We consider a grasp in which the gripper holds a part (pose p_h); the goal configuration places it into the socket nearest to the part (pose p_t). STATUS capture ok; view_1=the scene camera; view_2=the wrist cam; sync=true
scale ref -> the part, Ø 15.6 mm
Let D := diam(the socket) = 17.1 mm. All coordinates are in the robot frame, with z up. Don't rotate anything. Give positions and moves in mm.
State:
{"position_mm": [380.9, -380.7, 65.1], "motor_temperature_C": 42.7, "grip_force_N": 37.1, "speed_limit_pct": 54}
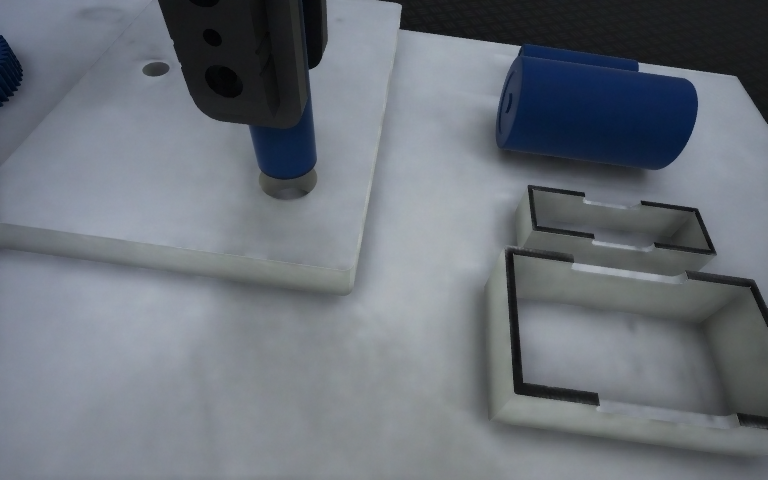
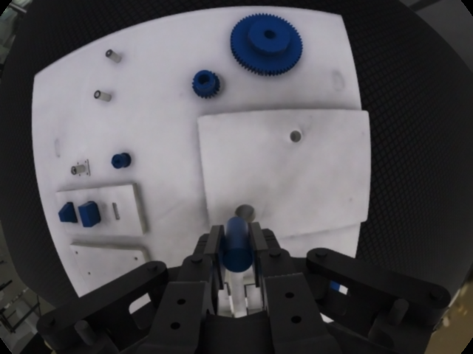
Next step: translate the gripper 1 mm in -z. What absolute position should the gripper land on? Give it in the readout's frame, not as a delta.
[380.9, -380.7, 64.1]
